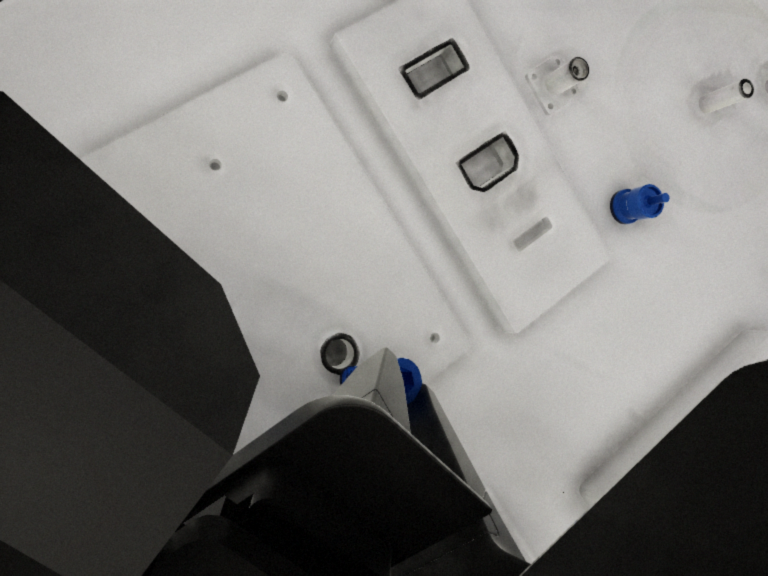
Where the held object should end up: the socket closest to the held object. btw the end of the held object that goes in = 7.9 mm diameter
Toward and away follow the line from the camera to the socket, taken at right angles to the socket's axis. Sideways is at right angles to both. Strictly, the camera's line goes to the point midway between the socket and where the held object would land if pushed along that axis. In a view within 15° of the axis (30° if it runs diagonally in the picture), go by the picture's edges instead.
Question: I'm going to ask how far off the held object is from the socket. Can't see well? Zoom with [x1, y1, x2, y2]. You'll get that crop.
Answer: [290, 340, 410, 460]
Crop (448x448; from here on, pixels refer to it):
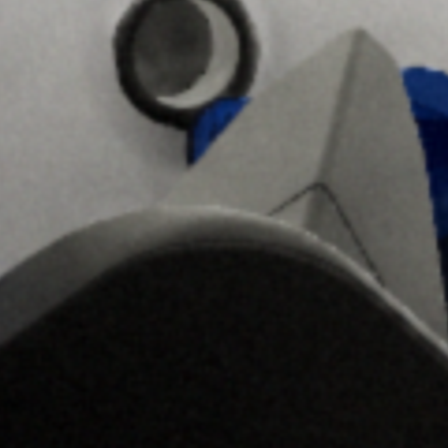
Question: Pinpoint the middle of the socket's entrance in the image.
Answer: [187, 52]
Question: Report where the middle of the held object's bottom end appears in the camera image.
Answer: [226, 146]
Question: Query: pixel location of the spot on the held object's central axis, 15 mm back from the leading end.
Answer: [325, 150]
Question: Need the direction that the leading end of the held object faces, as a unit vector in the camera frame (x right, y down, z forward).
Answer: [-0.55, 0.11, 0.83]
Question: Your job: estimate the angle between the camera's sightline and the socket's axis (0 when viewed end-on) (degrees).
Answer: 15.2
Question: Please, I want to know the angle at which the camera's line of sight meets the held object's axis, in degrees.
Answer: 30.2
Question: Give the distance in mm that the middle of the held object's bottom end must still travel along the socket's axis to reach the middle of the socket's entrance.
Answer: 4.6 mm
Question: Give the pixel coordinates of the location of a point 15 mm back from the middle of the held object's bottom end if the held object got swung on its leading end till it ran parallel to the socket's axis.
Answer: [280, 170]
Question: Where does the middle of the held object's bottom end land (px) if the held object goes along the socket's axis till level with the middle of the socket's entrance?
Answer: [211, 140]
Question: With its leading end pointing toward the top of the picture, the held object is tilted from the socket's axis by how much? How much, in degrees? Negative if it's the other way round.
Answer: -9.7
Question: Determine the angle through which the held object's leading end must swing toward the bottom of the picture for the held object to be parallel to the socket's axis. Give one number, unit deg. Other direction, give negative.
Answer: -9.7
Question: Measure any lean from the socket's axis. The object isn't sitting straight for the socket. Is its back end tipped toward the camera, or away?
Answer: Away
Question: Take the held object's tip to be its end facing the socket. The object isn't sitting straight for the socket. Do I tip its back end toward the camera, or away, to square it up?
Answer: Toward
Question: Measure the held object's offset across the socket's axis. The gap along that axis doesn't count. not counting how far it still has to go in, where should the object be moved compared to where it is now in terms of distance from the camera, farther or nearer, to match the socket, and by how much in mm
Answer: nearer, 4.6 mm
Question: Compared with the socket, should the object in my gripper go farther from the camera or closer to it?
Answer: It should go closer to the camera.
